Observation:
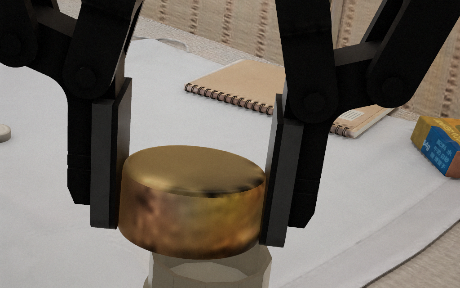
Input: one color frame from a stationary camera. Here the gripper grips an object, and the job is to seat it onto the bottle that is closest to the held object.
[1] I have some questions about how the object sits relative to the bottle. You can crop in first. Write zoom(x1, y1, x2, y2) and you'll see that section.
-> zoom(80, 8, 360, 288)
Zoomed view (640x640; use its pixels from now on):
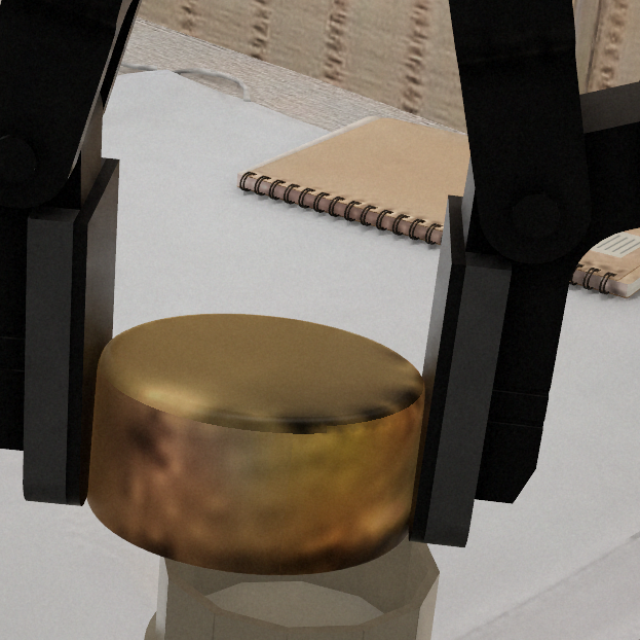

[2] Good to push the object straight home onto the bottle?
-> Not yet. Swing the object's tail end 5° nearer to the camera, pivoting on its lower end. Shift the object 7 mm to the right and 2 mm nearer to the camera. Then slide it straight on.
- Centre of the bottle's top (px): (300, 556)
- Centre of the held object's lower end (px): (250, 502)
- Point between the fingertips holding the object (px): (255, 450)
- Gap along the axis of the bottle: 6 mm
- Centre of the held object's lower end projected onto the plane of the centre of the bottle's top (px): (247, 542)
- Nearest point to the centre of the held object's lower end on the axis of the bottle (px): (304, 515)
